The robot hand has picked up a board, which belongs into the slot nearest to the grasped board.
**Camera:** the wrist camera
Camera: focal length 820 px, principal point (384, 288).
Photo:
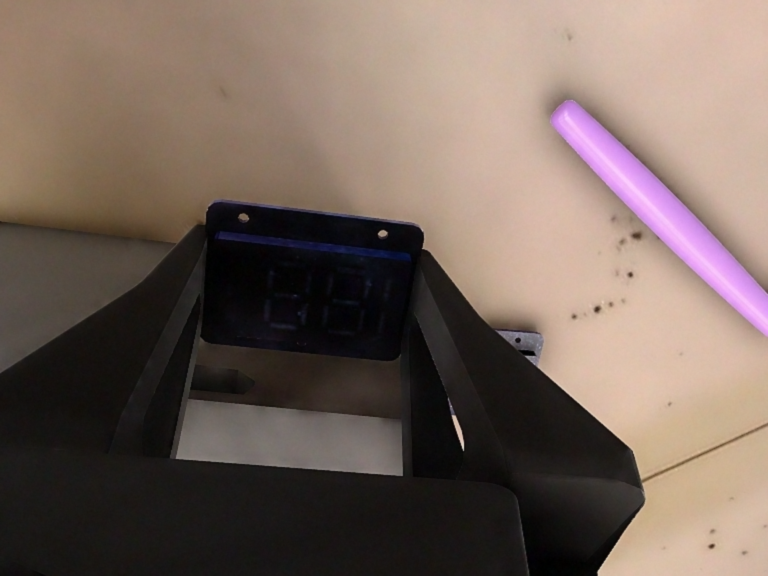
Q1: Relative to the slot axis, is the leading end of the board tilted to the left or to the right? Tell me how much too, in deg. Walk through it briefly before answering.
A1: Leading end at (300, 350)
30 mm back along its center line: (316, 226)
If it were straight, that would be at (319, 223)
The difference has a component of 2.8 px to the left
At about 4.95 px/mm, that's 2.8 / 4.95 = 0.6 mm
Its tail end leans asin(0.6 / 30) = 1° that way, so its leading end points to the right
Answer: Right, 1°
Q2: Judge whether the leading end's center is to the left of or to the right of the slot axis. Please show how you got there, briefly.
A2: Leading end at (300, 350), slot at (150, 371)
Gap along the axis ≈ 10.2 mm
Pushed straight in, it lands at (294, 390)
Its miss has a component of 145.5 px to the right
Scale that way ≈ 4.6 px/mm
Offset = 145.5 / 4.6 = 31.6 mm
Answer: Right
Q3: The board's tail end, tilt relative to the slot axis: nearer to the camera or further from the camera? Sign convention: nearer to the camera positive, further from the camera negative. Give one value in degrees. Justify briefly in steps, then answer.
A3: If it were straight, the board would be seen about 60° from end-on
It's seen about 57° from end-on
Its tail end leans 60 - 57 = 3° nearer to the camera, so its leading end points further from the camera
Answer: 3
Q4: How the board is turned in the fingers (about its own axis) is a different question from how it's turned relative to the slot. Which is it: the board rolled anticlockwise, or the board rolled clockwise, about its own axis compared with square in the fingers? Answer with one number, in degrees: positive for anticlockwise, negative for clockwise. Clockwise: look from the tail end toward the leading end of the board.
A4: -1
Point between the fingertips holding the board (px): (310, 259)
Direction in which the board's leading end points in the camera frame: [-0.16, 0.87, 0.46]
